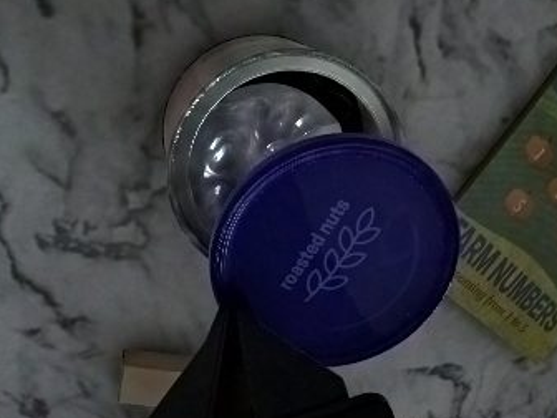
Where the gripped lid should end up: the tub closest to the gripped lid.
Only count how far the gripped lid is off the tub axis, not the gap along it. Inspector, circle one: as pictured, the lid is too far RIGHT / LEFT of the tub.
Right
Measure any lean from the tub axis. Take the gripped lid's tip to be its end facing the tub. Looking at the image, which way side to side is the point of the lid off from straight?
Right
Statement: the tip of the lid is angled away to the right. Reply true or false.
true
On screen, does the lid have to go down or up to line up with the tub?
Up
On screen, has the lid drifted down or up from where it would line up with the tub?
Down
